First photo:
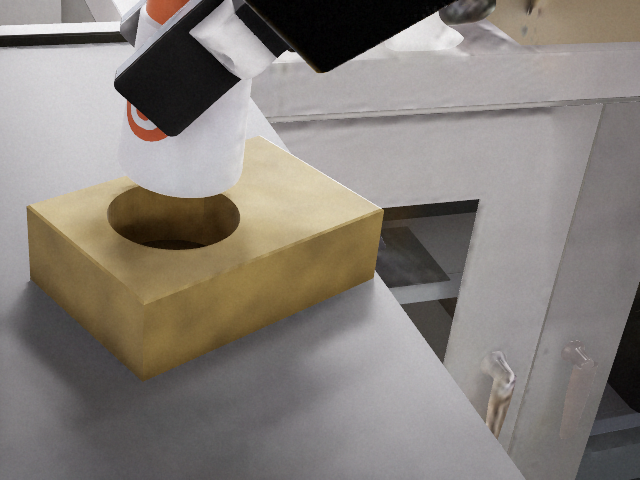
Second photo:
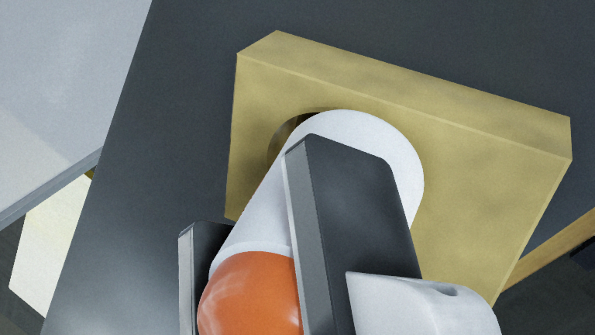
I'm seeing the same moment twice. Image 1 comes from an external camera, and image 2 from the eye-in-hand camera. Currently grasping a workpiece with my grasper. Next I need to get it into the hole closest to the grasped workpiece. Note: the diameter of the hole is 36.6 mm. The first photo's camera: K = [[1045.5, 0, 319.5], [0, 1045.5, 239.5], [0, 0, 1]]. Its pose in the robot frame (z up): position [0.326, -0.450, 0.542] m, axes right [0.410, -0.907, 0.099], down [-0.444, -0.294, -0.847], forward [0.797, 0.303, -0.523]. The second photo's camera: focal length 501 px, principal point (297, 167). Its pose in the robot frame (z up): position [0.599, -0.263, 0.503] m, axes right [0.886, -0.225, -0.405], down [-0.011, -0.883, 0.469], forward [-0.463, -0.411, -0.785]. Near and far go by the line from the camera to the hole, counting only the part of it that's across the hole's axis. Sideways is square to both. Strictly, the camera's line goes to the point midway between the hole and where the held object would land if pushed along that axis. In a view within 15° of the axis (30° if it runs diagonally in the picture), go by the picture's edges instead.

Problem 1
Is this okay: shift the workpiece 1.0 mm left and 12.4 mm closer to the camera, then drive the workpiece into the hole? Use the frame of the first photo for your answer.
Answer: No. Tilt the workpiece's back end 5° left, pivoting on its leading end. Then make that move, and guide it straight in.
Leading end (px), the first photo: (179, 169)
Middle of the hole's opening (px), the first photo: (174, 214)
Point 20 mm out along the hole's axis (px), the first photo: (176, 149)
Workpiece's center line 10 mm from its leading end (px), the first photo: (183, 138)
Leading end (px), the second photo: (353, 169)
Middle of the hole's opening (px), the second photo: (326, 174)
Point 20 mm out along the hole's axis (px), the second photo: (297, 214)
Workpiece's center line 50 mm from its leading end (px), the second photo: (274, 329)
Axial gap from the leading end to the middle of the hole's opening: 7.3 mm
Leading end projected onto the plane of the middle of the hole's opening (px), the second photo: (362, 156)
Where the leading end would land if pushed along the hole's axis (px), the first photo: (178, 192)
